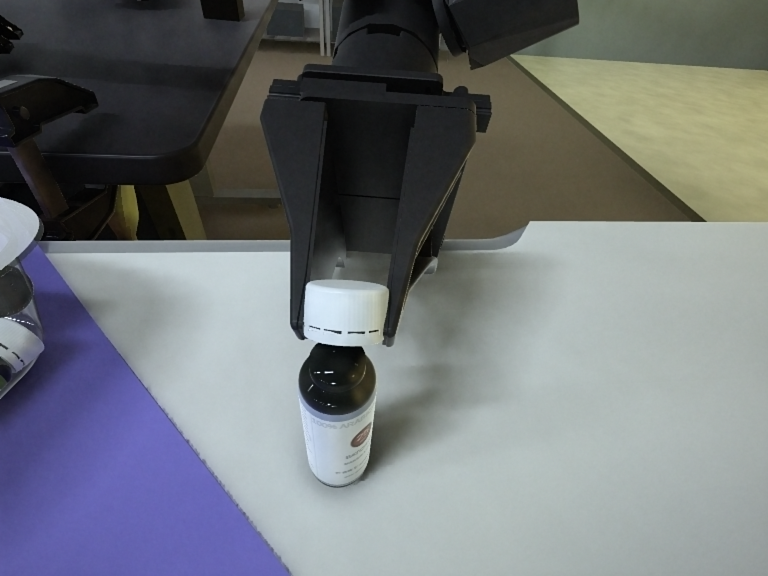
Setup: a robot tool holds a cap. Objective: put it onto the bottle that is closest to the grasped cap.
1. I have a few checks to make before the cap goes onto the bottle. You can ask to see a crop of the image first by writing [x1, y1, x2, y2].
[260, 250, 420, 410]
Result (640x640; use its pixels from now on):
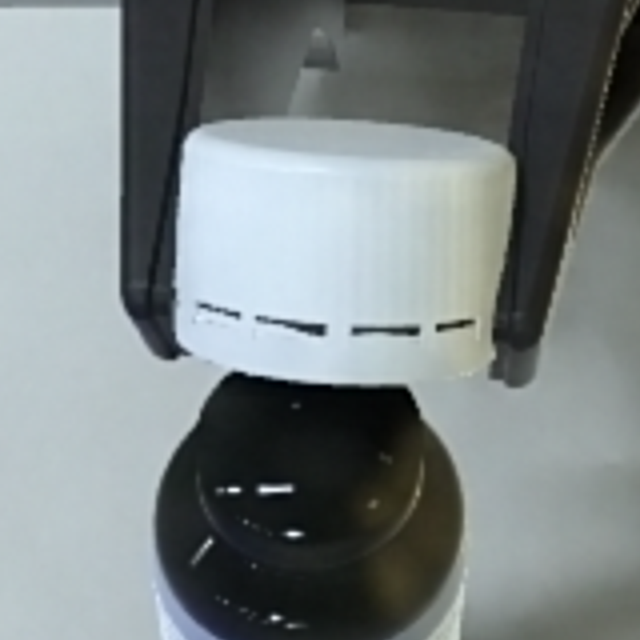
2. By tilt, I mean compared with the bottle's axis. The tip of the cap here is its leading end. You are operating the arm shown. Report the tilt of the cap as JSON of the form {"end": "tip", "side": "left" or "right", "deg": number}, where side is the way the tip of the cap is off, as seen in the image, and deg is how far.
{"end": "tip", "side": "left", "deg": 3.7}
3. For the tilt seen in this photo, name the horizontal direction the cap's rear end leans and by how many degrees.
Right, 3.7°
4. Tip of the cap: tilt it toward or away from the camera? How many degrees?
Away, 36.9°
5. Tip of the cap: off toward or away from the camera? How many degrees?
Toward, 36.9°
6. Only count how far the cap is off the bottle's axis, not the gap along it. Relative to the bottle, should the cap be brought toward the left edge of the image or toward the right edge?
It should be brought toward the left edge.
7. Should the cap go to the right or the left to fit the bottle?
It should go to the left.
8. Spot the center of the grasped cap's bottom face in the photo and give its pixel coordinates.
(338, 341)
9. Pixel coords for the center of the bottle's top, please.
(310, 433)
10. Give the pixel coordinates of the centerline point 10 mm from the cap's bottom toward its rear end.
(348, 191)
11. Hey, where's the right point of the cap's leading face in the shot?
(499, 349)
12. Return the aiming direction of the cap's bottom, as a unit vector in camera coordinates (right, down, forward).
[-0.07, 0.99, 0.12]
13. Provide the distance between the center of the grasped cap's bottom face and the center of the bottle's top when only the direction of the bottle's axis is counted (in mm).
11
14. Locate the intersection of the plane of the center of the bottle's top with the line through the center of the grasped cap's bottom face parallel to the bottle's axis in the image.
(338, 438)
